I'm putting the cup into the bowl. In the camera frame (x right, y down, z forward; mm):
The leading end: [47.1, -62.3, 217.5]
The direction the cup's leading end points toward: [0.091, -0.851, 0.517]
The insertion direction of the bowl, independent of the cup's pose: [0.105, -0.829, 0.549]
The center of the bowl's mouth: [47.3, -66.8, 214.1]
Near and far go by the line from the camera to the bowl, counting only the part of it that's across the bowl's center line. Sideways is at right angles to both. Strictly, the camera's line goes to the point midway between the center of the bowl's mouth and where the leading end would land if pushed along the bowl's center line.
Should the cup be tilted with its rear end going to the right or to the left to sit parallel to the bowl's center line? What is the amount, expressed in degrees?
0 deg
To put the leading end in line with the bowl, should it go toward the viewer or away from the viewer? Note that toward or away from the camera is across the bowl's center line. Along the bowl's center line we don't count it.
Toward
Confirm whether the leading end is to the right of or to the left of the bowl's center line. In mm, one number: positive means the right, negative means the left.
-1.0
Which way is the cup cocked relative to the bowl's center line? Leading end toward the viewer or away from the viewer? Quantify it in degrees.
Toward, 2 deg
